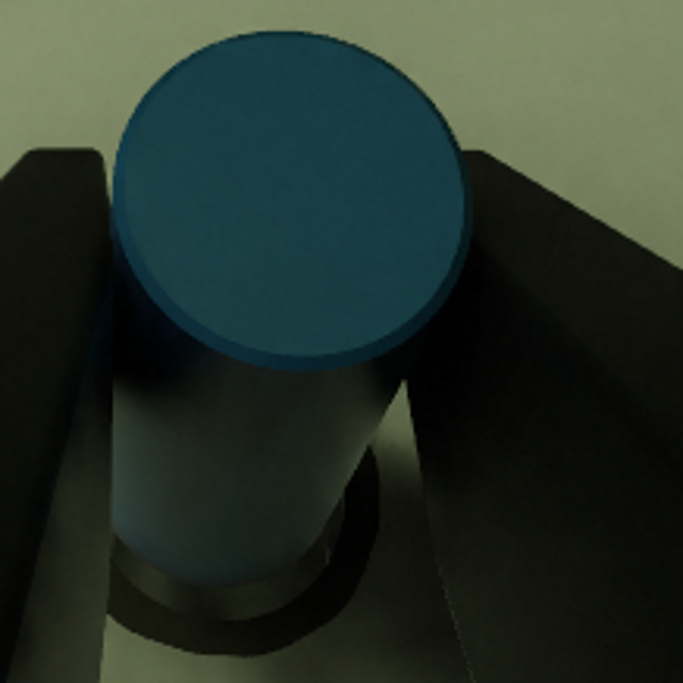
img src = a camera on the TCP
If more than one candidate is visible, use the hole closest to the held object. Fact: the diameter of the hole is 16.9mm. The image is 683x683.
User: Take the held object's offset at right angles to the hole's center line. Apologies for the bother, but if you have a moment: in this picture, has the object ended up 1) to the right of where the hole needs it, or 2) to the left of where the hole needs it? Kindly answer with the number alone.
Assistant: 2

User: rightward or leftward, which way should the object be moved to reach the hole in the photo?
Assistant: rightward

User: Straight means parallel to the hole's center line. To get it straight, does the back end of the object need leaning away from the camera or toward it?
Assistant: Away from the camera

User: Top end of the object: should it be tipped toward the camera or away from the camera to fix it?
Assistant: away
